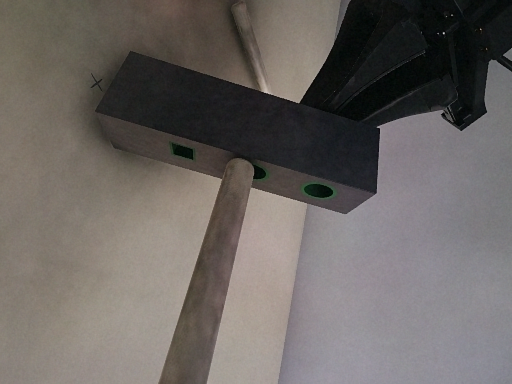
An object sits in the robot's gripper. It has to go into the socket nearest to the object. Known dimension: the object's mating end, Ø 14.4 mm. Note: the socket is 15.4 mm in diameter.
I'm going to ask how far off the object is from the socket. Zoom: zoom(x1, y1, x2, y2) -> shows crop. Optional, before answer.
zoom(160, 130, 290, 260)
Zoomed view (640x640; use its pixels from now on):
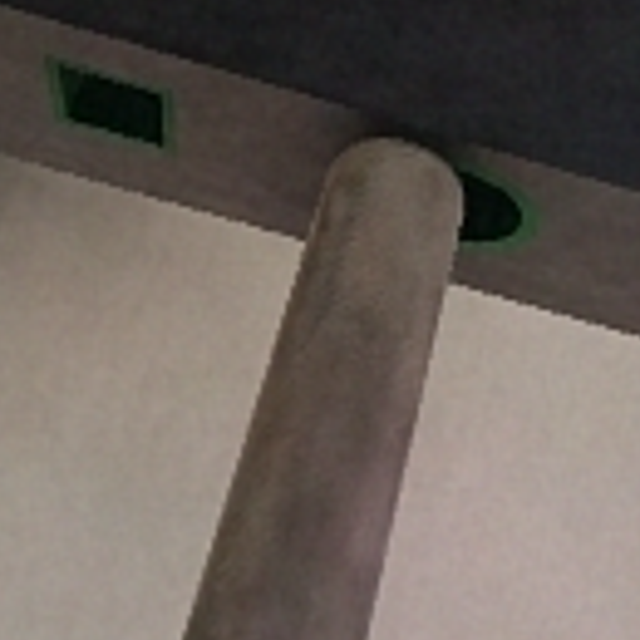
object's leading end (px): x=400, y=177
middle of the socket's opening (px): x=451, y=205
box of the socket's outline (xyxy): [382, 166, 522, 241]
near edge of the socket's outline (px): x=462, y=171
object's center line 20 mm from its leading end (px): x=359, y=327
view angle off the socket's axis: 62 degrees
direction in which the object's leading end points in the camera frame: [0.16, -0.77, 0.62]
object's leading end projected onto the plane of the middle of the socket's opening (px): x=403, y=167
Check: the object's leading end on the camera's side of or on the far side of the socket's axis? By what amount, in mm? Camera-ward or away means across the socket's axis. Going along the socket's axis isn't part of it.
5.2 mm to the camera's side
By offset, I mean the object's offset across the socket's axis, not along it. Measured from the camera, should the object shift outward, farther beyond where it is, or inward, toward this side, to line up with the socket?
Outward
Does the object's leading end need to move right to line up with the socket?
yes
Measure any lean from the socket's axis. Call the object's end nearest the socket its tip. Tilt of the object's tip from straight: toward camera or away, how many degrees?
Away, 14°
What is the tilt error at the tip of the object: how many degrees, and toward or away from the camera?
14° away from the camera
